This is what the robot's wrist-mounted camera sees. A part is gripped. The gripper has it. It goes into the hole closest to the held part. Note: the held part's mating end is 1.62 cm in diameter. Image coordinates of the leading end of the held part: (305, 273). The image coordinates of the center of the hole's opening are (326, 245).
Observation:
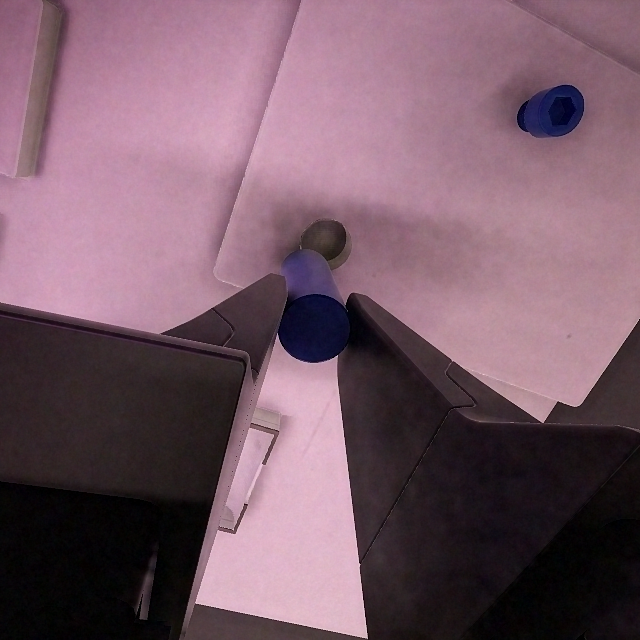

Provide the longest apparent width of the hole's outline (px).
52

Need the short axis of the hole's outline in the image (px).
50

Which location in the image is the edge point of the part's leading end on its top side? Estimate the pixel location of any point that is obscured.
(304, 248)

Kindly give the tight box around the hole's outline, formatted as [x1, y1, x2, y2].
[300, 219, 351, 270]

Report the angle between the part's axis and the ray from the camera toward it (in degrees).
14

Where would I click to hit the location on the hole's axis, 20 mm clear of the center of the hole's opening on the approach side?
(331, 258)

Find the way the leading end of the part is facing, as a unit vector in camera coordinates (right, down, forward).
[-0.07, -0.35, 0.94]

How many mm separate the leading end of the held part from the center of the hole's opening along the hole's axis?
Hard to tell from nearly end-on: roughly 0 to 13 mm. A side view would help.

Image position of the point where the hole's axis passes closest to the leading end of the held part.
(326, 246)

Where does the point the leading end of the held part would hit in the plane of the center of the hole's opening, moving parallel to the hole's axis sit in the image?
(304, 271)

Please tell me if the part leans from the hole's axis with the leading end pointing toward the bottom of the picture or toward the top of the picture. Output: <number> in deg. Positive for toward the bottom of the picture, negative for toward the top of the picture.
0

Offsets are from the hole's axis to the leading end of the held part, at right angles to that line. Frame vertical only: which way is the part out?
Toward the bottom

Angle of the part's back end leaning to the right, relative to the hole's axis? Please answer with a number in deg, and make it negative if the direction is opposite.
0

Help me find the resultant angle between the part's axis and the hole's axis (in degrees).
0
